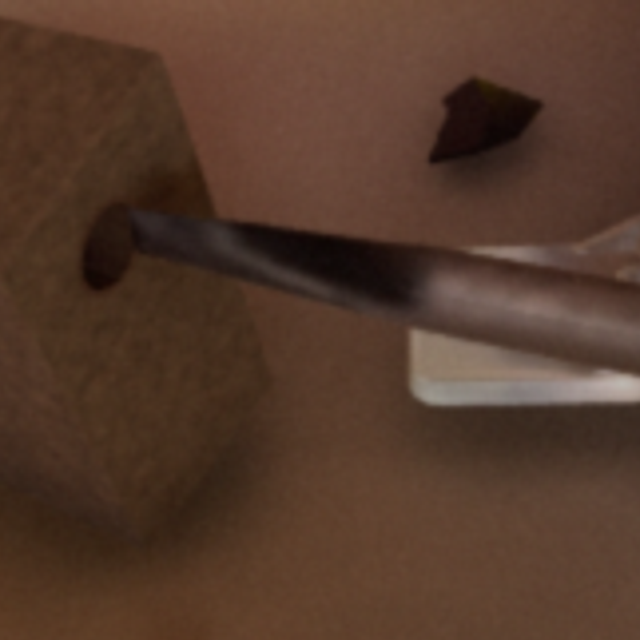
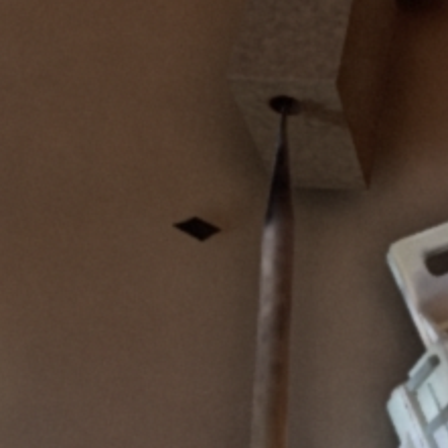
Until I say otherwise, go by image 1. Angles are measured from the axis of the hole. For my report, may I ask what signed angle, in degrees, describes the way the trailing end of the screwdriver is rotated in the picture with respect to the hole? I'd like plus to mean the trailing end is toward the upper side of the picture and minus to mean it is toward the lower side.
+5°
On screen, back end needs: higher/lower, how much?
Lower, 5°
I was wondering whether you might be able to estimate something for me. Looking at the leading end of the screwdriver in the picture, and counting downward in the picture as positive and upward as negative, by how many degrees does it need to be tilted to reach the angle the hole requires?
-5°
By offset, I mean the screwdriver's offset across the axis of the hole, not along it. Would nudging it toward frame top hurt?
Yes
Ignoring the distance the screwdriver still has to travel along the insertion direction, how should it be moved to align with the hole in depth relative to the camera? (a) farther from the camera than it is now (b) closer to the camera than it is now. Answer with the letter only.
a
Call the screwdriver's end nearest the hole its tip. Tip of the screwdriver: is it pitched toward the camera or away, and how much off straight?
Toward, 7°
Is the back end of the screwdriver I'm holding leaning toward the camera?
No.
